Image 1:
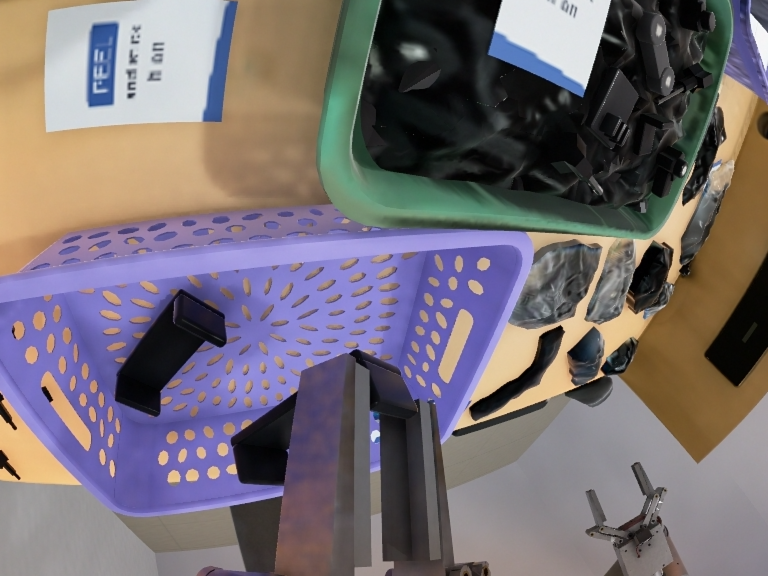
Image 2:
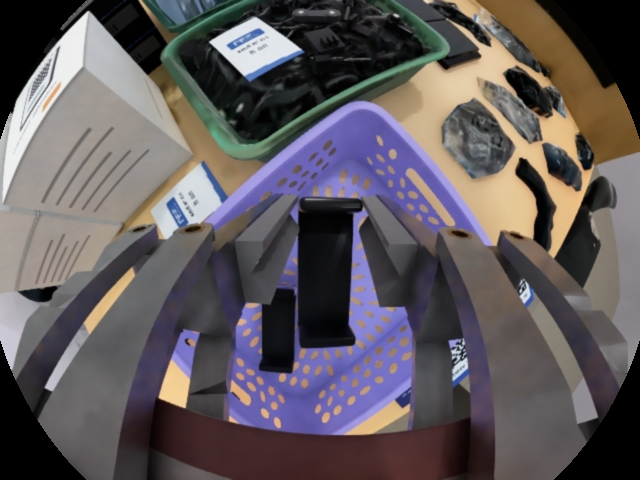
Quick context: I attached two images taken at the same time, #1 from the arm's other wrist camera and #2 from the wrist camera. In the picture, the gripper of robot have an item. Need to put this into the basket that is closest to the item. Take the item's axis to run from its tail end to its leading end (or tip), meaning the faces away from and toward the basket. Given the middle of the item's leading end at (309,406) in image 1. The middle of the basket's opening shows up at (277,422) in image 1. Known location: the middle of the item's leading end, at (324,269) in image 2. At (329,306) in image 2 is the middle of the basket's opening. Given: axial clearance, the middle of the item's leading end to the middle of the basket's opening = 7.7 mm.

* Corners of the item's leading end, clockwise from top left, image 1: (227,438), (355,345), (399,366), (277,446)
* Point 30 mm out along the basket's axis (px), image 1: (294,480)
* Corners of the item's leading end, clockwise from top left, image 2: (298,199), (352,201), (346,328), (297,330)
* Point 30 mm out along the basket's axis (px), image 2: (334,321)
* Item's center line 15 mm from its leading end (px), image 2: (328,275)
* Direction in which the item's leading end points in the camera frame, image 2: [-0.12, -0.09, 0.99]
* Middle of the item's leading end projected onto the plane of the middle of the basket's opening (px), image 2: (323,267)
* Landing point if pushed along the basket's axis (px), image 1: (304,392)

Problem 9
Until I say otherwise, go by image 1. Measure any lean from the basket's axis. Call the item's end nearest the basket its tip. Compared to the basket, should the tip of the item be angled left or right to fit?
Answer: Left.

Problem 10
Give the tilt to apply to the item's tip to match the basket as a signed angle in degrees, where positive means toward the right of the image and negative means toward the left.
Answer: -2°

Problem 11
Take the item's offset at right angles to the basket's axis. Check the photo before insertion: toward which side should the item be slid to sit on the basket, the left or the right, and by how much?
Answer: The left, 15 mm

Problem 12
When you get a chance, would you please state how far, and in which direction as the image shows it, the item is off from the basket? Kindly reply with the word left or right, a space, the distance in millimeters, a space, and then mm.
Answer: right 15 mm

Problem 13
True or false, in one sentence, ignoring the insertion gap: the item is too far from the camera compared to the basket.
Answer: False, it is not too far from the camera.

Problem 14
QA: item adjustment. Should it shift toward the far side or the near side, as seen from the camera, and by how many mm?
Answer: Far side, 18 mm

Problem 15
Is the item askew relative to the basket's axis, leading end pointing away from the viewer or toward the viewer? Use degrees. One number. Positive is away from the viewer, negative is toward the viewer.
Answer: -8

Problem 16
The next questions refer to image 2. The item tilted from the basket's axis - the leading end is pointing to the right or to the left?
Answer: Left

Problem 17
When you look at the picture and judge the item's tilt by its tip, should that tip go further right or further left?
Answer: The tip should go further right.
